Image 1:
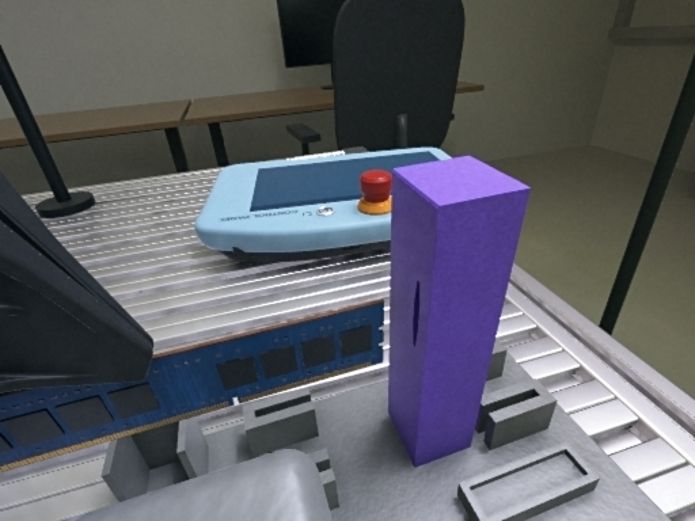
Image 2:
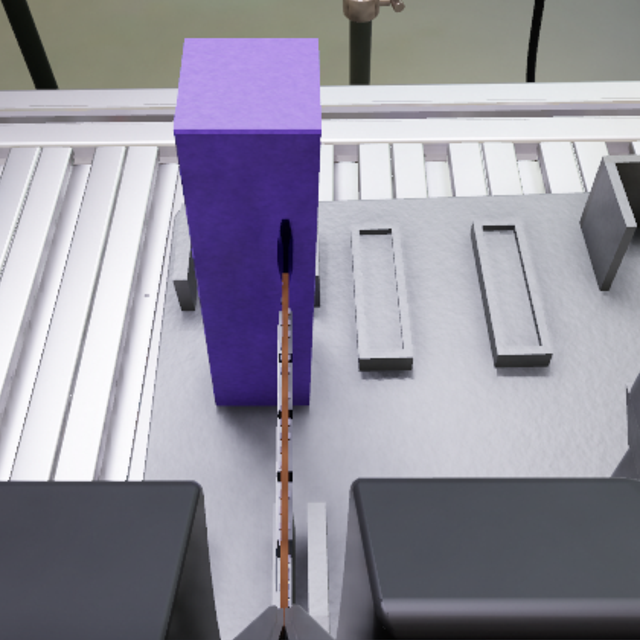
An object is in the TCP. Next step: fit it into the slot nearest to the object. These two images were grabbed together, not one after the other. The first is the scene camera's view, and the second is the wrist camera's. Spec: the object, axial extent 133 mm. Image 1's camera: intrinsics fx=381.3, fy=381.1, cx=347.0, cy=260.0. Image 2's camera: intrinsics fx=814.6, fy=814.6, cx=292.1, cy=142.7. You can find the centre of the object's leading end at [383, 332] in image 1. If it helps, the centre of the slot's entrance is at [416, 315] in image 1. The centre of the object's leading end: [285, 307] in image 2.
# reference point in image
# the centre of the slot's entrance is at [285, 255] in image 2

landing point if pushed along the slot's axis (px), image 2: [285, 263]
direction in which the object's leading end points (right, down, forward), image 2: [0.00, -0.74, 0.68]
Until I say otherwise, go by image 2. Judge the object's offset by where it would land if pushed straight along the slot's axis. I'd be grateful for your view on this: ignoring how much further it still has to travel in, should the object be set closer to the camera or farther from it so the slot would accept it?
closer
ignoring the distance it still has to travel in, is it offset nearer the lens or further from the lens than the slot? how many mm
further from the lens, 3.9 mm
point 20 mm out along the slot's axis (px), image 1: [364, 329]
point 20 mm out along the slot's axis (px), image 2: [285, 324]
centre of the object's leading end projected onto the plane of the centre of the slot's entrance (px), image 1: [415, 323]
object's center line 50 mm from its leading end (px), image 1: [241, 370]
